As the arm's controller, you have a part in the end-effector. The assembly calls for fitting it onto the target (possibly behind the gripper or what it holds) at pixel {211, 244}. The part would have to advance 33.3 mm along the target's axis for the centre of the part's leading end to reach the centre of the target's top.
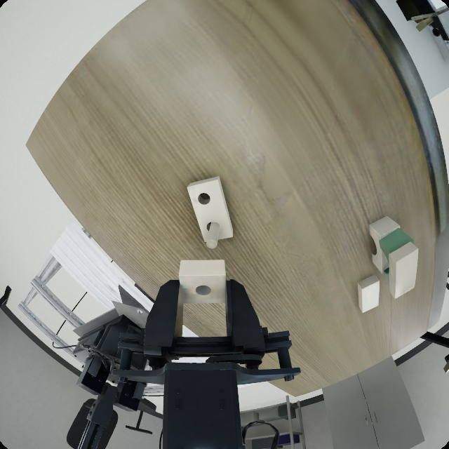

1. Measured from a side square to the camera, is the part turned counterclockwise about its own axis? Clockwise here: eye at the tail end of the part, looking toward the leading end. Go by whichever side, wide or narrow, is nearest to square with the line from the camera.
Yes
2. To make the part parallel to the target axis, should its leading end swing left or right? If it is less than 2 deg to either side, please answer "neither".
Right
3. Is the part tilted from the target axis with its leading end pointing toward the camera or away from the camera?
Toward
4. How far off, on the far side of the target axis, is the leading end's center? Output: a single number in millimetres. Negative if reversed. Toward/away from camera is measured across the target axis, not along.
6
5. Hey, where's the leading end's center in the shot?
(203, 274)
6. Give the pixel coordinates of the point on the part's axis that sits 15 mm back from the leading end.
(203, 290)
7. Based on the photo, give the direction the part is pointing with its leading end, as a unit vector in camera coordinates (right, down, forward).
[-0.06, -0.53, 0.85]
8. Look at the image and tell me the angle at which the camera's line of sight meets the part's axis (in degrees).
45.4 deg
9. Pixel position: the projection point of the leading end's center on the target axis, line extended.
(207, 268)
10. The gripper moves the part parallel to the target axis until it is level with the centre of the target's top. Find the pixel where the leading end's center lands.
(208, 249)
